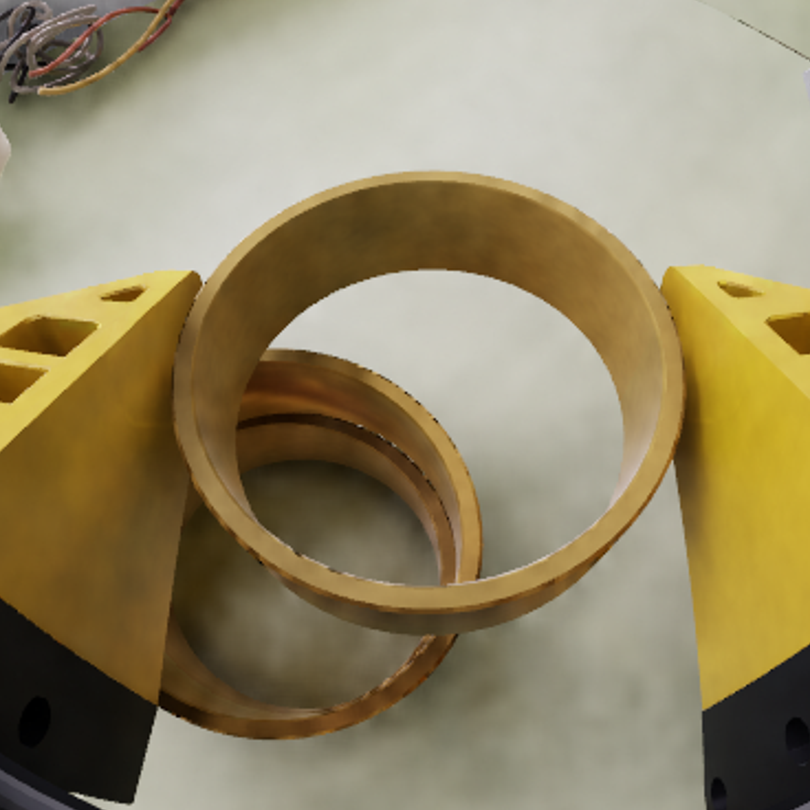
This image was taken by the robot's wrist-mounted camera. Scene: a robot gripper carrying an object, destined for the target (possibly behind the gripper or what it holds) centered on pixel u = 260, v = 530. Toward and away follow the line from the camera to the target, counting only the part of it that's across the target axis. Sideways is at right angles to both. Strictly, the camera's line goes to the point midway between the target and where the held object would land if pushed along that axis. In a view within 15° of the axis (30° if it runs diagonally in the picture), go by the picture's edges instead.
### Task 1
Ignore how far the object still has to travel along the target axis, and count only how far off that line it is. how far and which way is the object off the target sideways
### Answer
31 mm right

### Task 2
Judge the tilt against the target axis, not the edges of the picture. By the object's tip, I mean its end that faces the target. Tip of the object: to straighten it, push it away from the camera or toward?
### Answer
Away

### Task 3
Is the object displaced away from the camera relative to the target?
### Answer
Yes

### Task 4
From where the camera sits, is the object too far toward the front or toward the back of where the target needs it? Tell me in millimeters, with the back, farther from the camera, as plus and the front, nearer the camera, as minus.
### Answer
+6 mm

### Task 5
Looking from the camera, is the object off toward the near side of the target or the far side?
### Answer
Far side
